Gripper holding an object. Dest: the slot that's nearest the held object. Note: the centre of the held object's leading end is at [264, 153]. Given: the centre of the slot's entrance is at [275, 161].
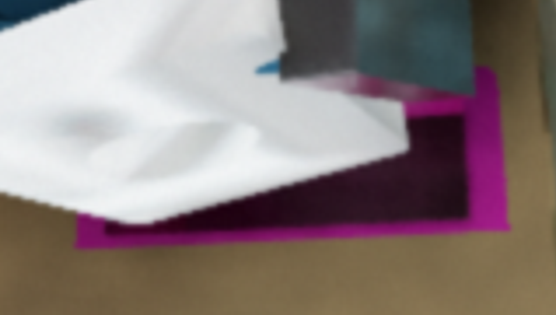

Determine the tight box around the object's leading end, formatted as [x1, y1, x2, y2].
[136, 75, 414, 225]

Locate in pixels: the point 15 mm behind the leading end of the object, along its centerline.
[170, 110]

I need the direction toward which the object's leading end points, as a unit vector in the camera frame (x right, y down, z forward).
[0.46, 0.38, 0.80]

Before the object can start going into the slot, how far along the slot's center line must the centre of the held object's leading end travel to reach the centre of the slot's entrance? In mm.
3 mm

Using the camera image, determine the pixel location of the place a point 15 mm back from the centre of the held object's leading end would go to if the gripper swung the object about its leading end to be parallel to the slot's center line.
[191, 129]

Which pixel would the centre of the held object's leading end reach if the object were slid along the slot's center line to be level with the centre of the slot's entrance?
[276, 157]

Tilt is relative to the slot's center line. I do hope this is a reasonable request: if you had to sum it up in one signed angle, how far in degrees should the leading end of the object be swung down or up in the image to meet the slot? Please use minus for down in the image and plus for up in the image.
+4°

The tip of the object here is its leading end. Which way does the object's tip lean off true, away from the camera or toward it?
Toward

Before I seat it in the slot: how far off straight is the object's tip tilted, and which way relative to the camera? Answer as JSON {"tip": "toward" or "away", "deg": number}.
{"tip": "toward", "deg": 10}

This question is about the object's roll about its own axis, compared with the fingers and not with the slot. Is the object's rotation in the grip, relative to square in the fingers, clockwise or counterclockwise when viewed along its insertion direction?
Counterclockwise

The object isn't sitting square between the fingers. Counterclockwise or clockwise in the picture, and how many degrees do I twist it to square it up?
Clockwise, 11°

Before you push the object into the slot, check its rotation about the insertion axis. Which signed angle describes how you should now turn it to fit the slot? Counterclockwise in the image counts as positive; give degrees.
-9°

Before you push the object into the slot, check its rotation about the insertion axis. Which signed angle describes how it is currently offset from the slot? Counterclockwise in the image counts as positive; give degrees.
+9°

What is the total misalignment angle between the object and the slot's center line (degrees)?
11
